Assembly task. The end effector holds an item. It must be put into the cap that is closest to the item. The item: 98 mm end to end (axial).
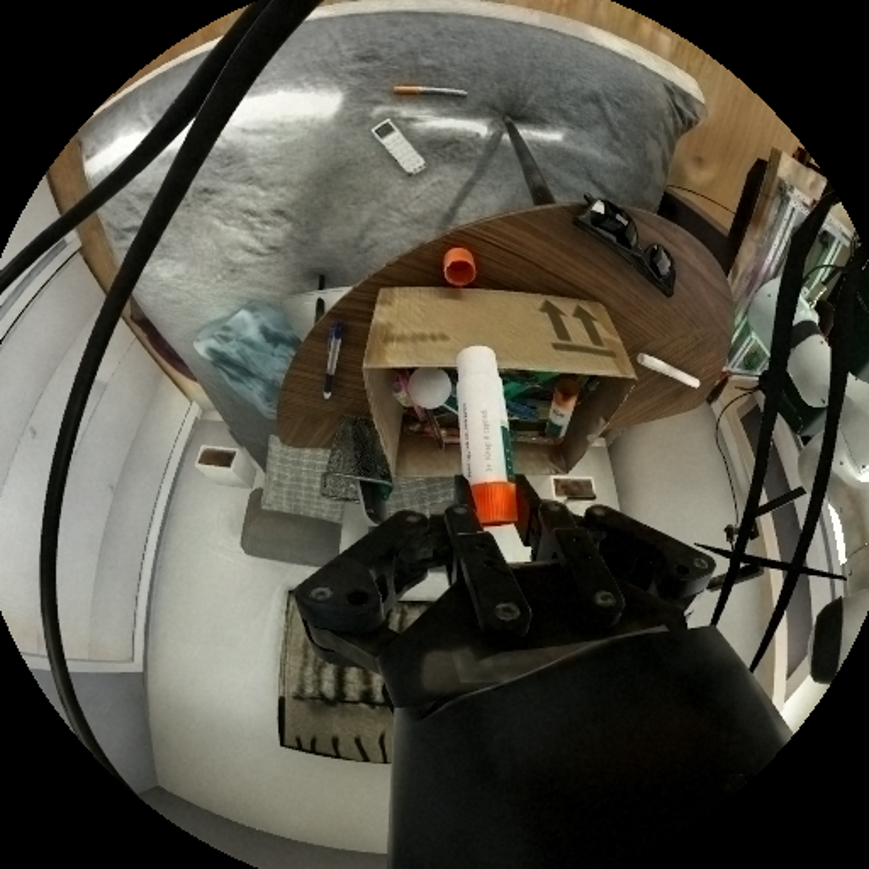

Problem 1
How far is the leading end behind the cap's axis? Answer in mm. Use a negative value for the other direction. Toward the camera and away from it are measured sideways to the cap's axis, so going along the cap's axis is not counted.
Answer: -2
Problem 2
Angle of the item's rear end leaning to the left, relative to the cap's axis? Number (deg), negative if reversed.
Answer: 0
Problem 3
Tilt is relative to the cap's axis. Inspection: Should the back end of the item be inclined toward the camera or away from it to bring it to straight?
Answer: The back end should be inclined 9° toward the camera.
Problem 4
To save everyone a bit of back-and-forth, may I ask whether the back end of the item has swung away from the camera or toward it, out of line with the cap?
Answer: Away
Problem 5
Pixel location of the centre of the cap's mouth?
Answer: (460, 273)
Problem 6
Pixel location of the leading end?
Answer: (476, 357)
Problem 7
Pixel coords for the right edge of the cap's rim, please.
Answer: (474, 271)
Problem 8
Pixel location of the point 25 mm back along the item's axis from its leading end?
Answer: (480, 393)
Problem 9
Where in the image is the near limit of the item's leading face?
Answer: (474, 346)
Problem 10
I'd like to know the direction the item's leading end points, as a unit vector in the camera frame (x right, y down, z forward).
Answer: [-0.04, -0.92, 0.38]
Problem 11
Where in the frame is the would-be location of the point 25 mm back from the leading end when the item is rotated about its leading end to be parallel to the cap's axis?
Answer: (479, 389)
